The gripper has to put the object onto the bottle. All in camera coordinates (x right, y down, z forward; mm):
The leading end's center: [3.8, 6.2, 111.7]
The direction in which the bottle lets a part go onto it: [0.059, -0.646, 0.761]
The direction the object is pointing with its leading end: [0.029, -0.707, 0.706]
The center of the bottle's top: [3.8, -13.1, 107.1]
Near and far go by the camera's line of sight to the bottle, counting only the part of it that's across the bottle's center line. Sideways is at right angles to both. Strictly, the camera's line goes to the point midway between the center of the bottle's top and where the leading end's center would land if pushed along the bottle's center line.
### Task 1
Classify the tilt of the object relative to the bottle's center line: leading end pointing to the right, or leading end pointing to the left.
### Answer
Left

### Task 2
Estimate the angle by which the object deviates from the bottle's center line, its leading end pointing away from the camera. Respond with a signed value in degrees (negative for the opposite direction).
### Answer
-5

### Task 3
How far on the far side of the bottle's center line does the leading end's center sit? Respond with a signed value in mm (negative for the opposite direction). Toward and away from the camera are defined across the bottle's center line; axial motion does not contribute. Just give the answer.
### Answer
18

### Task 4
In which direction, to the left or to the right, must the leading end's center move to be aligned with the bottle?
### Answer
Left
